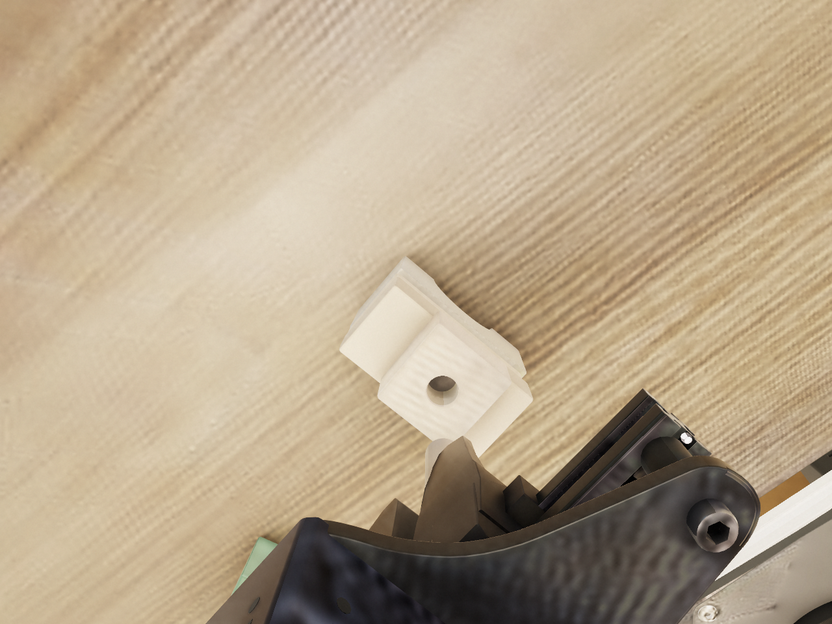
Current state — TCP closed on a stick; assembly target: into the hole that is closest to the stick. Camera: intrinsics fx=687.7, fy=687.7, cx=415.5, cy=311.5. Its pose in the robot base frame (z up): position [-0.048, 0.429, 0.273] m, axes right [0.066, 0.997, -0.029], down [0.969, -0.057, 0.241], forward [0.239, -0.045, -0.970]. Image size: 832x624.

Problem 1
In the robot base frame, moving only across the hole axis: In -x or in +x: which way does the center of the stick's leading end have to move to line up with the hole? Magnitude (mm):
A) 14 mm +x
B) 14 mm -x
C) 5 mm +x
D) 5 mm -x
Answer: D

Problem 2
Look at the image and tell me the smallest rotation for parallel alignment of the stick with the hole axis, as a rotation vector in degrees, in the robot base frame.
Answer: [1, 0, 0]

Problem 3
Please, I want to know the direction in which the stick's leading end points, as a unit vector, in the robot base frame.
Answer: [0.00, -0.01, -1.00]

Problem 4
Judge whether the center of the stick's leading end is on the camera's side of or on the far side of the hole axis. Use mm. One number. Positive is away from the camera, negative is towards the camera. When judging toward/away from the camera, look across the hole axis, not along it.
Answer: +5

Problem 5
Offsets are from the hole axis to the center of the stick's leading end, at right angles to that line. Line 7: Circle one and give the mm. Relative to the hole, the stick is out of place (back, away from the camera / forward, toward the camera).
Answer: Back, away from the camera, 5 mm

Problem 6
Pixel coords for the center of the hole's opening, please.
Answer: (442, 391)

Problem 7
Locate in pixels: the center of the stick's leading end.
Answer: (443, 454)

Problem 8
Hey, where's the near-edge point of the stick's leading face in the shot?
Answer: (442, 437)

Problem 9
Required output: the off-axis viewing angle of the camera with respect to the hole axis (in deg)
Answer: 21

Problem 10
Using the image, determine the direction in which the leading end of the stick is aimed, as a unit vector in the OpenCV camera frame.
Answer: [0.02, -0.24, 0.97]

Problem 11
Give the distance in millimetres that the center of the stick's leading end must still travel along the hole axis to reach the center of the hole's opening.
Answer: 33 mm

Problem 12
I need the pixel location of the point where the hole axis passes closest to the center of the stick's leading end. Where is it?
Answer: (443, 437)

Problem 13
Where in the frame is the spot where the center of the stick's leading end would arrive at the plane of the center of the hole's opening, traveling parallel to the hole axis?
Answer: (442, 406)
